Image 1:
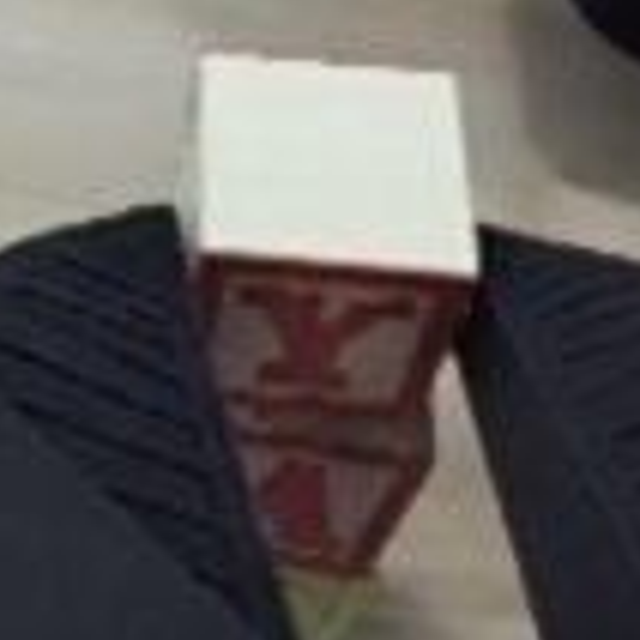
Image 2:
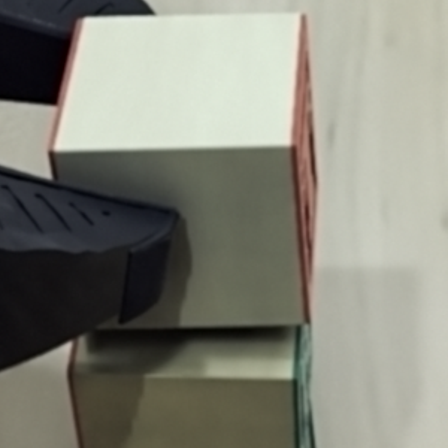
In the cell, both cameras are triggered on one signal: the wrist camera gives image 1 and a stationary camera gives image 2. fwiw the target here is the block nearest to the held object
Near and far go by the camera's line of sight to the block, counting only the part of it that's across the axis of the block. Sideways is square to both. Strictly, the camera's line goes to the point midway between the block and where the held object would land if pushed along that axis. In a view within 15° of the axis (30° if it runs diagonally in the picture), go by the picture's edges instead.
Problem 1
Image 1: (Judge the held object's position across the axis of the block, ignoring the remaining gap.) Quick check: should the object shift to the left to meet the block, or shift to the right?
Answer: It should shift to the right.

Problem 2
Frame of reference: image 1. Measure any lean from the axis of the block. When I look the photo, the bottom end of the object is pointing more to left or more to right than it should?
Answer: right

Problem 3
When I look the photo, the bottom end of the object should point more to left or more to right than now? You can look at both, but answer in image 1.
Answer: left

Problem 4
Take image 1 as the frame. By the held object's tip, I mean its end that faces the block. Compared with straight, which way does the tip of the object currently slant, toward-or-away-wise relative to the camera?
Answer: Away from the camera

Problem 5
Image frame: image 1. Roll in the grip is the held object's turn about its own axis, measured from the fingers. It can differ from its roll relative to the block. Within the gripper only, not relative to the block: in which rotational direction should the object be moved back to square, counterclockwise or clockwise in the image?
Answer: Counterclockwise
